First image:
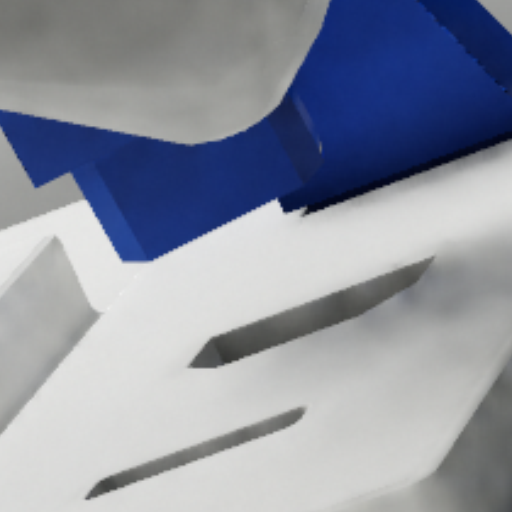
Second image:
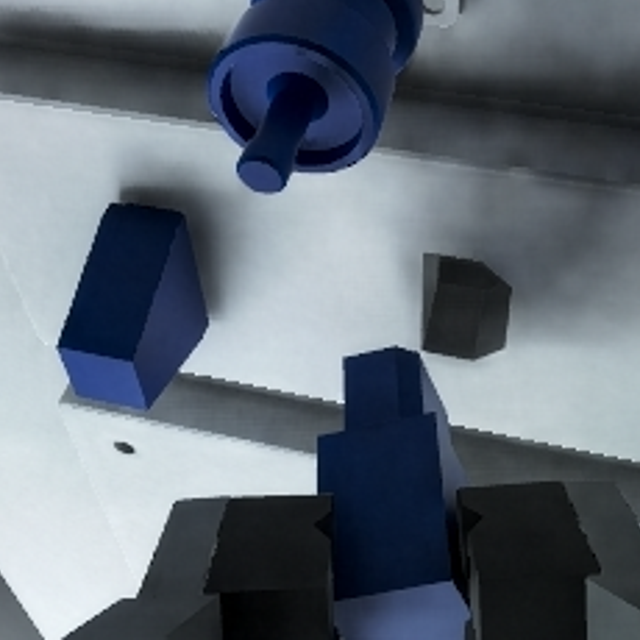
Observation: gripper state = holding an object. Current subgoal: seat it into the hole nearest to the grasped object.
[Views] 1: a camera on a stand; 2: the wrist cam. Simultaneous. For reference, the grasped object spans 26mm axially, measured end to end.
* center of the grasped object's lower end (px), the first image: (220, 200)
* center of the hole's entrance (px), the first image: (309, 315)
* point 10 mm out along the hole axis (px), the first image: (252, 191)
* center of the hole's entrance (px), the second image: (461, 310)
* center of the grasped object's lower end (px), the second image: (399, 391)
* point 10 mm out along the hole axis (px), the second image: (447, 384)
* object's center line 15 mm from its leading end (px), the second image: (408, 520)
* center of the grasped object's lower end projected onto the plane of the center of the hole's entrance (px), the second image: (415, 326)
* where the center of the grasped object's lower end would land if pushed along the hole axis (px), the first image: (271, 311)
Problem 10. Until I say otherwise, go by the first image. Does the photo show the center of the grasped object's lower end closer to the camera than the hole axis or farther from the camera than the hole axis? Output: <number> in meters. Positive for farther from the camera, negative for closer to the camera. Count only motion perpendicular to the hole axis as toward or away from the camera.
0.0068
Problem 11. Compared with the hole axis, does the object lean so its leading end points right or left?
right
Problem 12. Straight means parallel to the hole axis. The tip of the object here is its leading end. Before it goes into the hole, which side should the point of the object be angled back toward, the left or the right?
It should be angled back toward the left.
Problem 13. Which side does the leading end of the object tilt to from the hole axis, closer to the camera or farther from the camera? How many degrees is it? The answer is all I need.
14.8 degrees farther
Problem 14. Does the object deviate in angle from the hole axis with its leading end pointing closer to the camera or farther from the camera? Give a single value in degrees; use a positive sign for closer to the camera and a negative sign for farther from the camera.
-14.8
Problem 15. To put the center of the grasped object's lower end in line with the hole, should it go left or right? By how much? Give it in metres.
0.0024 m right
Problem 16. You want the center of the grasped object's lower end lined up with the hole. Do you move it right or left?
right
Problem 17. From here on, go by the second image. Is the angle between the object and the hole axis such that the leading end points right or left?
left
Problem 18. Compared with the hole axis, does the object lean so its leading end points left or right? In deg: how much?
15.1 degrees left
